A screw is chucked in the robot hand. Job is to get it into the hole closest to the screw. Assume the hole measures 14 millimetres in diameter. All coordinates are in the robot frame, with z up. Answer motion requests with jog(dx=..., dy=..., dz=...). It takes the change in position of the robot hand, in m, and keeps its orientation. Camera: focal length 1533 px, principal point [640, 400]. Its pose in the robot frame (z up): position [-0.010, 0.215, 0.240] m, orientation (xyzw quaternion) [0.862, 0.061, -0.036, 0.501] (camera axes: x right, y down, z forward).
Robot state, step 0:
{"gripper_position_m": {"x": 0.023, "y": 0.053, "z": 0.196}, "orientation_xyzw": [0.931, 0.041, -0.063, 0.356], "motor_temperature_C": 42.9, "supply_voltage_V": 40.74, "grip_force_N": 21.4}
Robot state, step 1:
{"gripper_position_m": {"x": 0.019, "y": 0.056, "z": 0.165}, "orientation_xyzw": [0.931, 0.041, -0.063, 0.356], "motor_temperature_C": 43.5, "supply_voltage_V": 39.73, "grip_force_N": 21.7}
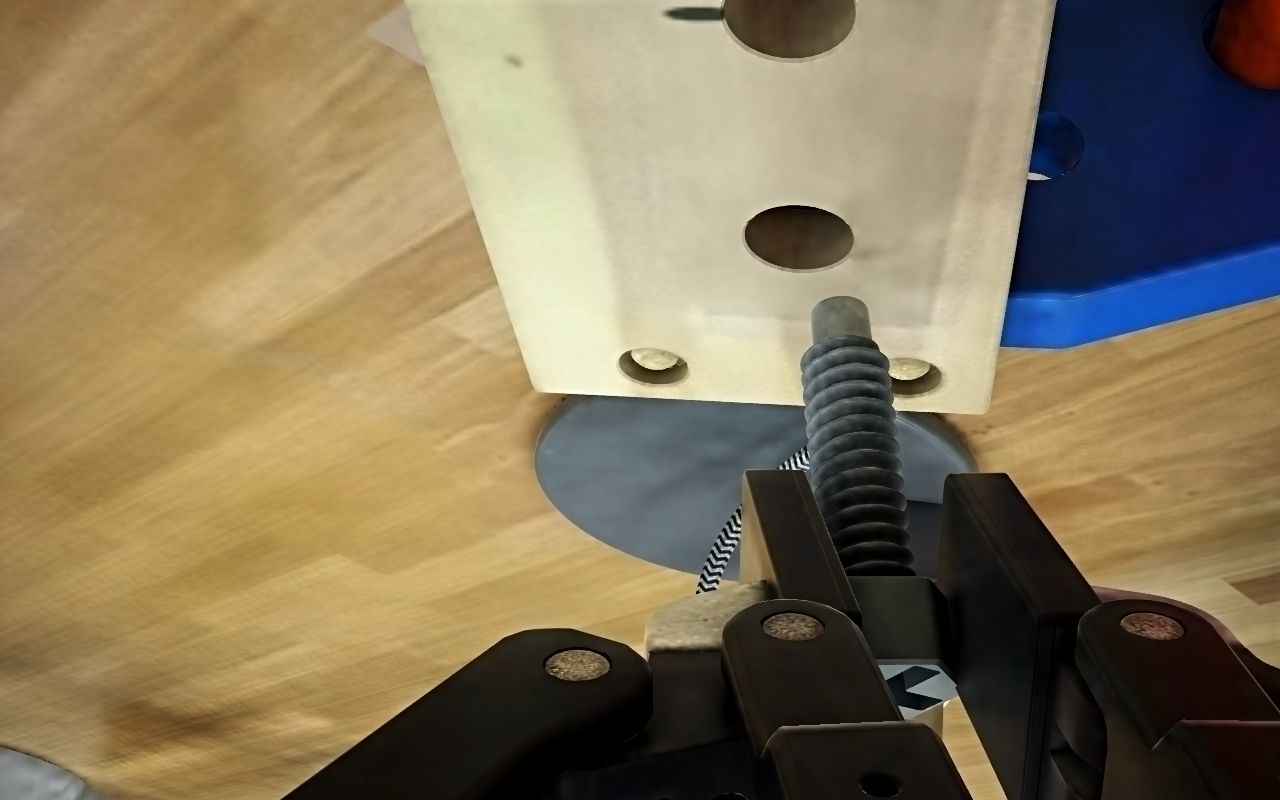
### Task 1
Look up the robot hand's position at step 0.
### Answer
{"x": 0.023, "y": 0.053, "z": 0.196}

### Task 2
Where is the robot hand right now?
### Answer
{"x": 0.019, "y": 0.056, "z": 0.165}

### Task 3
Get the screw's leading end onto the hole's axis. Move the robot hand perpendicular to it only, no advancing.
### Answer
jog(dx=-0.006, dy=0.003, dz=0.000)
